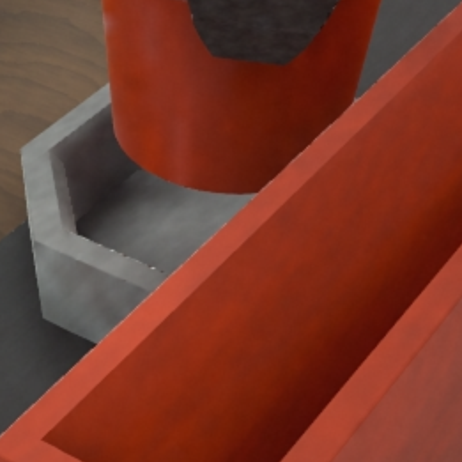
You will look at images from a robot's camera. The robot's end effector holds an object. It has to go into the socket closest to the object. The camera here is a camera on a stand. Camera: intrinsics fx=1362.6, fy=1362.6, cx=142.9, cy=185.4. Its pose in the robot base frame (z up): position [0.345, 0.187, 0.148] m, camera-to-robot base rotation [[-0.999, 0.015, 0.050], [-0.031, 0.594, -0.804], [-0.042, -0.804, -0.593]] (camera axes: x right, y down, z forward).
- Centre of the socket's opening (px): (215, 167)
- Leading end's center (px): (227, 127)
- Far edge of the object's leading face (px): (226, 67)
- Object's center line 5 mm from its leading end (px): (230, 97)
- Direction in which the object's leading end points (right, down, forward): [-0.03, 0.81, 0.59]
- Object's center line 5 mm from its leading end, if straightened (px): (227, 97)
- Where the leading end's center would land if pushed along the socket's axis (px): (227, 165)
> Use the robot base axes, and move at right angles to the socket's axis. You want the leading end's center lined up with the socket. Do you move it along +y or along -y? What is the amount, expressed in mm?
+y, 0.4 mm
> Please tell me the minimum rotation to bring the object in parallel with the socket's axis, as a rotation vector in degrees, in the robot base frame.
[0, 4, 0]
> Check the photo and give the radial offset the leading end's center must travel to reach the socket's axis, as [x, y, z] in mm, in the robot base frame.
[1.7, 0.4, 0.0]
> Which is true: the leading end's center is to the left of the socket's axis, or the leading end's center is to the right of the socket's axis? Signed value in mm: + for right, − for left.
1.7
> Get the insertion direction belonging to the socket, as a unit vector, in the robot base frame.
[0.00, 0.00, -1.00]
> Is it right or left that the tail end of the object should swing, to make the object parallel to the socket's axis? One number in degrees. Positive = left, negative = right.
4
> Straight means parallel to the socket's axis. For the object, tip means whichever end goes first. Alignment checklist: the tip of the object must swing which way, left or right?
right
